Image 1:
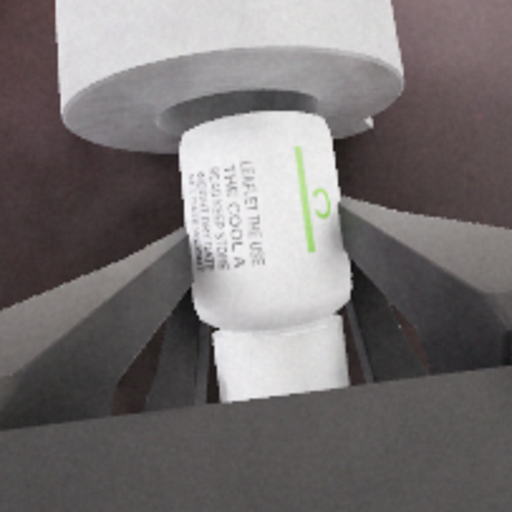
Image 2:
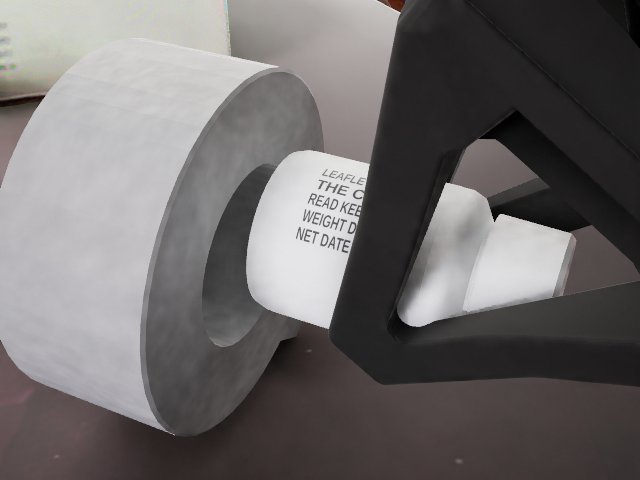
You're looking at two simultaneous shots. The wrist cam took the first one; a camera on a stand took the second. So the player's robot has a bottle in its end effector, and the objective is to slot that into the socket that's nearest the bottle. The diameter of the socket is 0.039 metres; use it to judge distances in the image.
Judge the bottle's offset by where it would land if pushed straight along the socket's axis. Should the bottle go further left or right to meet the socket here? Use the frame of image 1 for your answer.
left

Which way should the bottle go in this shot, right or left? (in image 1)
It should go left.

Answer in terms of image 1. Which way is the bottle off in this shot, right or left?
It's off to the right.

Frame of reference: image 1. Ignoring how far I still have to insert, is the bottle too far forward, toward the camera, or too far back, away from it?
It's too far forward.

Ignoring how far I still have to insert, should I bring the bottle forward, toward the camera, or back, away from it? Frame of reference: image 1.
I should bring it back.

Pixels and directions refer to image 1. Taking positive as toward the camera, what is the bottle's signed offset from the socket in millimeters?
+6.9 mm
